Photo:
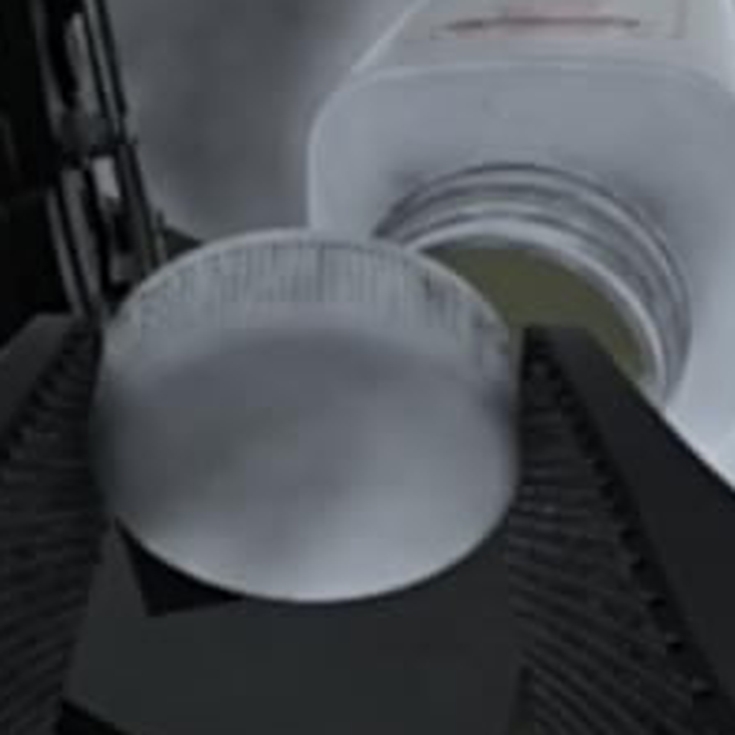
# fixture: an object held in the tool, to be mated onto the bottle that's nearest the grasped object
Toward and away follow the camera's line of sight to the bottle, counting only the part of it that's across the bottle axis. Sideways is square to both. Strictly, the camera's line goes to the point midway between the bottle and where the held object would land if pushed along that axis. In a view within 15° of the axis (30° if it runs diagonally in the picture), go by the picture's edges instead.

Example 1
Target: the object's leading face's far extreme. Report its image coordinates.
(247, 513)
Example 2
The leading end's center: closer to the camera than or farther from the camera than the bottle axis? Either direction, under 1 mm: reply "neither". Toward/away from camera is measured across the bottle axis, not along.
neither
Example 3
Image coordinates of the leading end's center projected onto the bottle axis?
(466, 470)
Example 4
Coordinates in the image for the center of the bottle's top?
(495, 388)
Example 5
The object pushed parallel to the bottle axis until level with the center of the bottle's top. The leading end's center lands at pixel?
(354, 317)
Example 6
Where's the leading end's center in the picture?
(308, 391)
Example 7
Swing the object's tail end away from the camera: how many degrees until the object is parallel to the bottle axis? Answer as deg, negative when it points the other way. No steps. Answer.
-9
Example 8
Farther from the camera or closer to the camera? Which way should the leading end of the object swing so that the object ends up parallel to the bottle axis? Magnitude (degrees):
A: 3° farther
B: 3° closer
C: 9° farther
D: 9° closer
C
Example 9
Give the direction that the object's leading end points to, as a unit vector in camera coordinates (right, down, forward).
[0.00, -0.52, 0.85]
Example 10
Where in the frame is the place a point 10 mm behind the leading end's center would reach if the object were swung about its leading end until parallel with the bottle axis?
(275, 444)
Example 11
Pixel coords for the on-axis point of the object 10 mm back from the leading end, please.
(305, 469)
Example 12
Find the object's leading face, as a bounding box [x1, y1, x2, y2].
[103, 226, 516, 522]
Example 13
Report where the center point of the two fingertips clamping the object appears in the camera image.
(307, 403)
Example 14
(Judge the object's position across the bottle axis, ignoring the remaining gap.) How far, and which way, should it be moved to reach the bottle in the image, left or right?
17 mm right
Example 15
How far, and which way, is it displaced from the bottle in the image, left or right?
17 mm left
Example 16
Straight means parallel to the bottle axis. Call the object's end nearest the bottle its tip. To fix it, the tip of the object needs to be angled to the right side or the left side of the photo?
It needs to be angled to the right side.
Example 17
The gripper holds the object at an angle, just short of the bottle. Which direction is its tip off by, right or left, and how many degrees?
Left, 19 degrees
